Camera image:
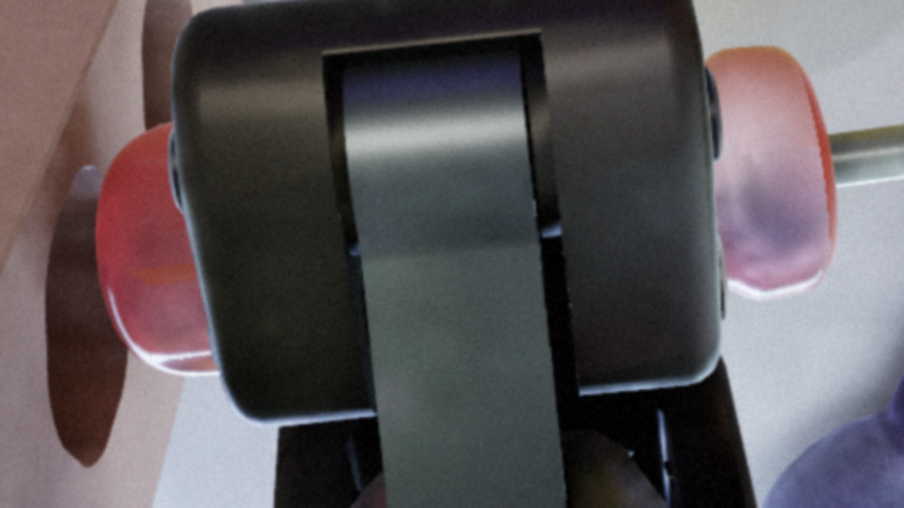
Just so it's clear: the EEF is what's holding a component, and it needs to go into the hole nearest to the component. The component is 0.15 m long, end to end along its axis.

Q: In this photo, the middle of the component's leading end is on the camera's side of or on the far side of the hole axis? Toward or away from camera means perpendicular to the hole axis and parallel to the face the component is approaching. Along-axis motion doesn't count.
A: camera's side
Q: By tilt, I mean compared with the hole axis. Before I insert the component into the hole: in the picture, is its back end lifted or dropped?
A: Lifted
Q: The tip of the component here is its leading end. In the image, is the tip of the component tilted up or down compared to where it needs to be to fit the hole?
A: down
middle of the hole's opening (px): (90, 314)
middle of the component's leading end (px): (109, 257)
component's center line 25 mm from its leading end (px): (325, 228)
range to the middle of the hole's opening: 19.6 cm
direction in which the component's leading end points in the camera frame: [-0.99, 0.14, 0.03]
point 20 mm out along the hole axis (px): (263, 310)
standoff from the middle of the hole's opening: 3 mm
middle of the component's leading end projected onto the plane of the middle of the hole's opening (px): (87, 258)
